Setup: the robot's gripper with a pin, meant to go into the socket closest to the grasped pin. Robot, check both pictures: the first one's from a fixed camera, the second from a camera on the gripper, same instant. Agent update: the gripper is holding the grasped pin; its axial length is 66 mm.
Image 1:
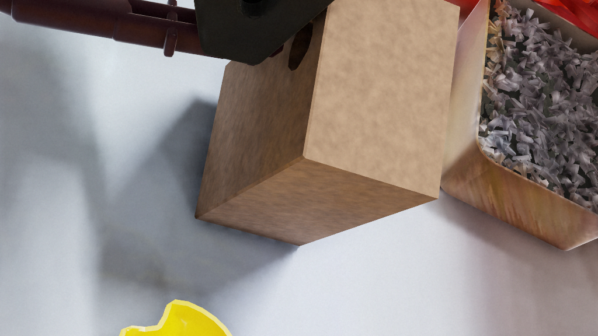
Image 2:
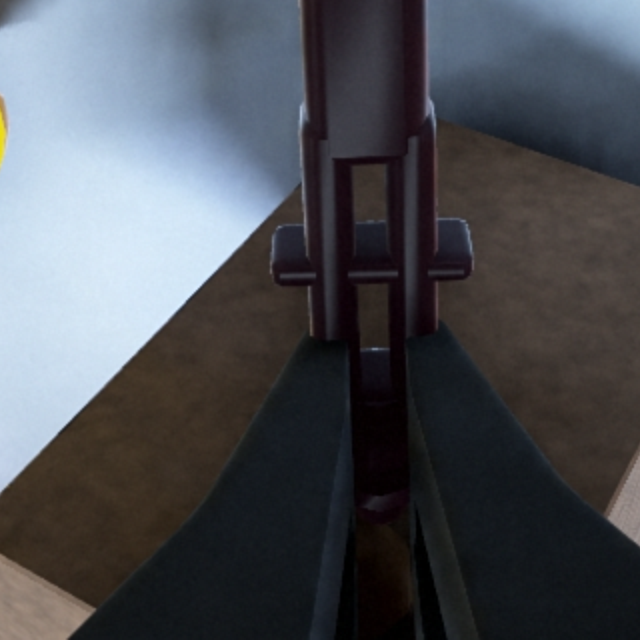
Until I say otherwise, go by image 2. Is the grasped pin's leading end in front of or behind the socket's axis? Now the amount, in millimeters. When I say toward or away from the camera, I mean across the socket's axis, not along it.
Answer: 4.2 mm behind
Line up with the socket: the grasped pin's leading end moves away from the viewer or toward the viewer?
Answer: toward
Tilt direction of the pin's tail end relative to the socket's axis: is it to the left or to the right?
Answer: left
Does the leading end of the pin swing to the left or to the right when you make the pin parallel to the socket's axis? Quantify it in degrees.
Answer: 2° left
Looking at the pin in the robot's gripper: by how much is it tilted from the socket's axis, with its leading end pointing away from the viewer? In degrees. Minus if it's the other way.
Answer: -10
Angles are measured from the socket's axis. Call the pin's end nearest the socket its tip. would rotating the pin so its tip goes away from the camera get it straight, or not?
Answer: yes
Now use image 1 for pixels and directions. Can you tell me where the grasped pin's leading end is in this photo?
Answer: [282, 46]
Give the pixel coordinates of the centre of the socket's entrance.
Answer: [300, 44]
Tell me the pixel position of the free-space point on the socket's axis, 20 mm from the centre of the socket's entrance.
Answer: [221, 16]
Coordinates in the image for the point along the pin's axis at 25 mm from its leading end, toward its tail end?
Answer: [179, 29]
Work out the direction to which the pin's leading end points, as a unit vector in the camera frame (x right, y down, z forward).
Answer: [0.96, 0.13, 0.26]
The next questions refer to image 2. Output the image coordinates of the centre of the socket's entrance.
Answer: [343, 576]
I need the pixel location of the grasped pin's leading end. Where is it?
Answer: [380, 515]
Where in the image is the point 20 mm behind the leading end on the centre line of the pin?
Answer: [374, 325]
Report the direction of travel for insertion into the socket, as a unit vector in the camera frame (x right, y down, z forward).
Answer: [-0.01, 0.82, 0.57]
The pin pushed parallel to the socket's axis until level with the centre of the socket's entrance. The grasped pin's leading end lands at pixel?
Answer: [380, 533]
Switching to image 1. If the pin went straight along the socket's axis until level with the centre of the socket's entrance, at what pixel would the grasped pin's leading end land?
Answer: [291, 50]
